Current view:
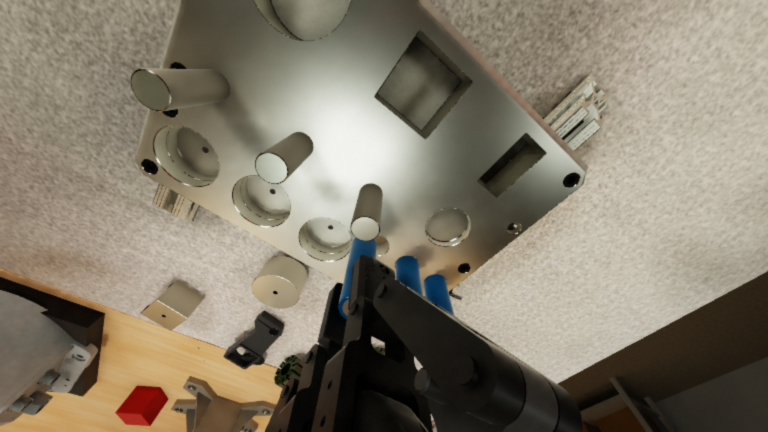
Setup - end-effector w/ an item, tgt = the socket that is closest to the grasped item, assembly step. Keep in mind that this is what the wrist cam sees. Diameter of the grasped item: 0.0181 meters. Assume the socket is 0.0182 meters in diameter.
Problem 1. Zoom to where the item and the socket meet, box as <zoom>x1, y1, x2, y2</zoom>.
<zoom>330, 200, 430, 300</zoom>
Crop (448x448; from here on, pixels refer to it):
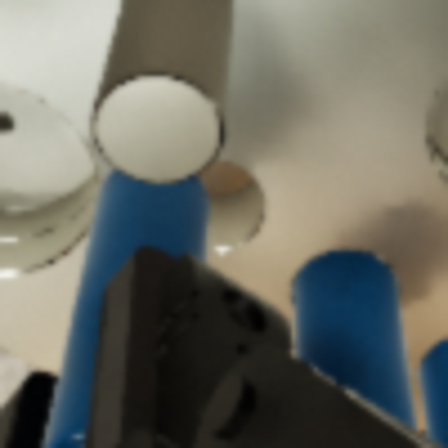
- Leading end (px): (153, 202)
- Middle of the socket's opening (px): (208, 206)
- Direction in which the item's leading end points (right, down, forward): [0.00, -0.40, 0.92]
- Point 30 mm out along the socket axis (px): (197, 330)
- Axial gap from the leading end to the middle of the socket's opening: 3.1 mm
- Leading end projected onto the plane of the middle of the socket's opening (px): (155, 191)
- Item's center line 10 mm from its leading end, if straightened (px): (147, 240)
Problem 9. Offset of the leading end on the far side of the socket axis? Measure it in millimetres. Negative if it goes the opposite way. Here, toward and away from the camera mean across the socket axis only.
-1.8
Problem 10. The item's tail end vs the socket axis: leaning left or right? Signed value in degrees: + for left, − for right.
-1
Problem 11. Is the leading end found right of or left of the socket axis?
Left
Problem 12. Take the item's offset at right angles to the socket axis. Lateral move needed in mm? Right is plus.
9.0 mm
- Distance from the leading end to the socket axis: 9.2 mm
